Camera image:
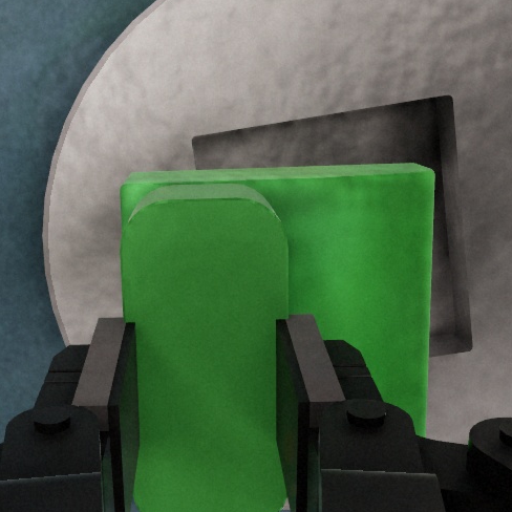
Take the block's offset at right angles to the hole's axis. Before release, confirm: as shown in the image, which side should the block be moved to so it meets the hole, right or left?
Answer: Right
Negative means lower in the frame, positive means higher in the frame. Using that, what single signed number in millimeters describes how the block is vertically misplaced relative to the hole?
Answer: -7.7 mm
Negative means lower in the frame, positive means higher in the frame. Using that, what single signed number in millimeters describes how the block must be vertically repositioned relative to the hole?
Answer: +7.7 mm
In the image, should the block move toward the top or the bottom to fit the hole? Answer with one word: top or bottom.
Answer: top
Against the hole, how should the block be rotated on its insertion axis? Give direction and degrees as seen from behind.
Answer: Anticlockwise 7°
